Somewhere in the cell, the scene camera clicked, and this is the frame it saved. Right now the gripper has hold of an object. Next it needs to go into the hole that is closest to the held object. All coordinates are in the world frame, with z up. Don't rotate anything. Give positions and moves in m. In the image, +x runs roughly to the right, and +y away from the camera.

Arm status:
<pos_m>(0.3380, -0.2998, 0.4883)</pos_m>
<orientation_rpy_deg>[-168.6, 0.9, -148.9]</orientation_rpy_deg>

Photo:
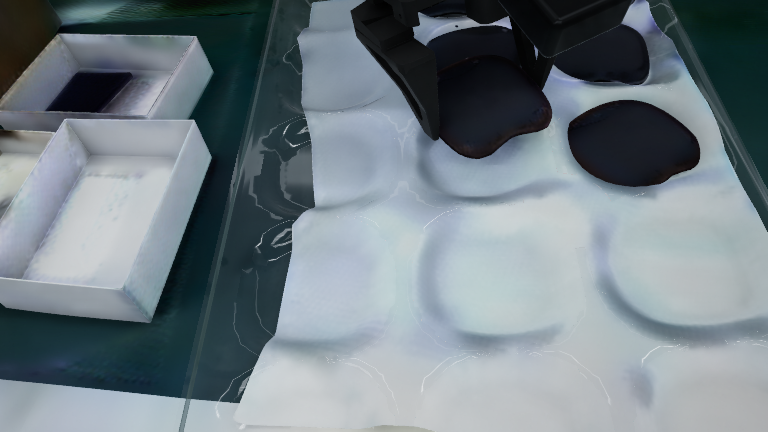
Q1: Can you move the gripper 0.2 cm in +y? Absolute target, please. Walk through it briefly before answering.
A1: Now at (0.3380, -0.2998, 0.4883)
Move by (0.0000, 0.0020, 0.0000)
x: 0.3380 + 0.0000 = 0.3380
y: -0.2998 + 0.0020 = -0.2978
z: 0.4883 + 0.0000 = 0.4883
So: (0.3380, -0.2978, 0.4883)
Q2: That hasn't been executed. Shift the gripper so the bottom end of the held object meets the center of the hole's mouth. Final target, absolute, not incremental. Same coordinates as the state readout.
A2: (0.3303, -0.3178, 0.4672)
